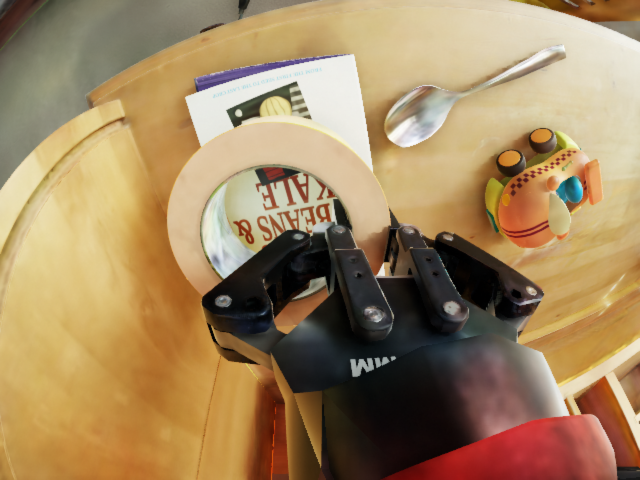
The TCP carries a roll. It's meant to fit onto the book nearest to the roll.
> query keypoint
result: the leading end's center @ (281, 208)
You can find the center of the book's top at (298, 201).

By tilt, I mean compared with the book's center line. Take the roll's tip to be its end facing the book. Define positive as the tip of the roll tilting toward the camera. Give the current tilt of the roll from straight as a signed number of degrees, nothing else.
-5
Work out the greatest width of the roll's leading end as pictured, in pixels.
177
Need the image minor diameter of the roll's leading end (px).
166
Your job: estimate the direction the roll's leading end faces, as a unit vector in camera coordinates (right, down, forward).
[-0.04, -0.47, 0.88]
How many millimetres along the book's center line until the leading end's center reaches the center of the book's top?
9.6 mm
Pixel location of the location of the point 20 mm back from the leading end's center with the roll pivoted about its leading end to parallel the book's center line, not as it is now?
(278, 223)
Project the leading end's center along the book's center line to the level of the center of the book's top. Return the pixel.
(282, 201)
